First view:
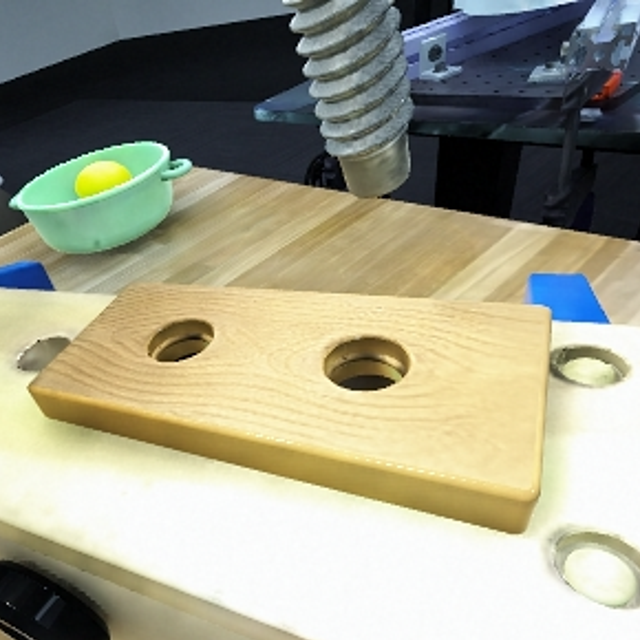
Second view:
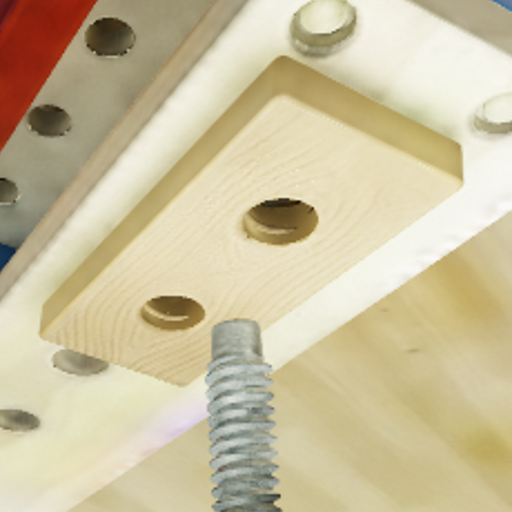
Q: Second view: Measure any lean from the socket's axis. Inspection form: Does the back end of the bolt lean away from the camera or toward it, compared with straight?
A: The back end leans 13° away from the camera.
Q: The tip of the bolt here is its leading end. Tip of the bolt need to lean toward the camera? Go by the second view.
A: No
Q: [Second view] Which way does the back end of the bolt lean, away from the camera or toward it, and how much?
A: Away from the camera, 13 degrees.
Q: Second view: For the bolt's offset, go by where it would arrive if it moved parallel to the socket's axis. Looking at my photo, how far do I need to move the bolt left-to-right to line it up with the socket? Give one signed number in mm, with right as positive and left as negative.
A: +7 mm
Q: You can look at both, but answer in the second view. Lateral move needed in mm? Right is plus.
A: 7 mm
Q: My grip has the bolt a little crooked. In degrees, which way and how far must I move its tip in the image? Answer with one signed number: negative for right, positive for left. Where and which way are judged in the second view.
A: -5°
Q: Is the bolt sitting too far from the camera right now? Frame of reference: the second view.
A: No
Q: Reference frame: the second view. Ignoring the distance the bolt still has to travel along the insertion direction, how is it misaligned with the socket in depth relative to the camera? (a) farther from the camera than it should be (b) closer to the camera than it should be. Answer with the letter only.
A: b
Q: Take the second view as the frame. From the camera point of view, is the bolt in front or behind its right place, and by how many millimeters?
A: In front, 6 mm
